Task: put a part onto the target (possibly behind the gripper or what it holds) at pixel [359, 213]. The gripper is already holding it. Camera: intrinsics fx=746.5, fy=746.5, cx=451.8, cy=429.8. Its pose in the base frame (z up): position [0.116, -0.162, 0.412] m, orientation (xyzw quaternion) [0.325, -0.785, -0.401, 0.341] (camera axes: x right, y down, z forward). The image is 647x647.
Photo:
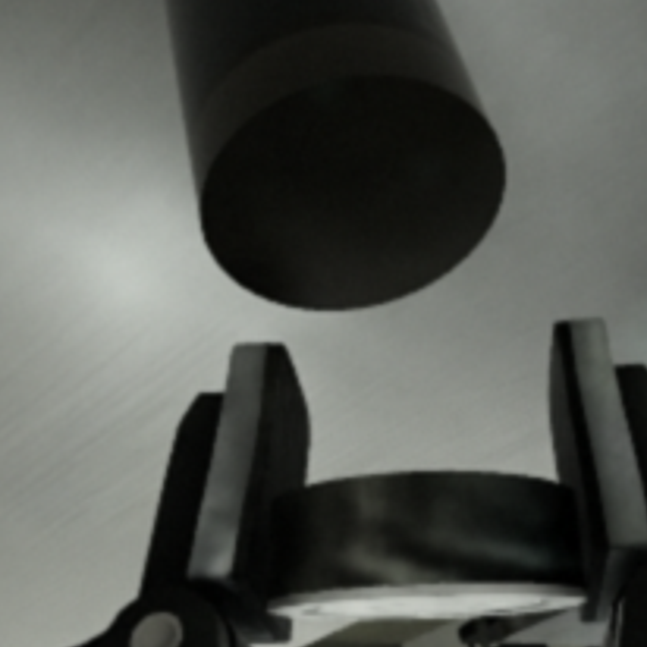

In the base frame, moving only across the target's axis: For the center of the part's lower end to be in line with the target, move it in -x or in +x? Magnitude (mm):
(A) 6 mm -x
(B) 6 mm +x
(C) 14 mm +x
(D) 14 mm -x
C
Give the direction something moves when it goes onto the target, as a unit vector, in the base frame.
[0.00, 0.00, -1.00]
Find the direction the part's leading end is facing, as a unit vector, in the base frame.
[0.01, -0.29, -0.96]
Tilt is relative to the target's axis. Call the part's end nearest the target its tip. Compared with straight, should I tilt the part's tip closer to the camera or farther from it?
Farther from the camera.
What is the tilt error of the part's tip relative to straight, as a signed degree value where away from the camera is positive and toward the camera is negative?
-9°
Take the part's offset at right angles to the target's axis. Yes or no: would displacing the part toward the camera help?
Yes
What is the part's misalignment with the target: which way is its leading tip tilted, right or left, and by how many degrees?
Right, 14 degrees
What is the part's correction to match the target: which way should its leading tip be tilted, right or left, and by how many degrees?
Left, 14 degrees
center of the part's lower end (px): (425, 508)
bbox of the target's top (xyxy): [200, 76, 504, 310]
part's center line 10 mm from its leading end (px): (427, 585)
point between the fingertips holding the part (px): (422, 359)
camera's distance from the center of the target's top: 10.3 cm
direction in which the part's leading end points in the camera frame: [-0.04, -0.95, 0.30]
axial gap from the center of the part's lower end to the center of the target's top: 35 mm
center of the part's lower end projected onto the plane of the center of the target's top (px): (366, 301)
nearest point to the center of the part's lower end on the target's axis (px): (430, 444)
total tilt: 17 deg
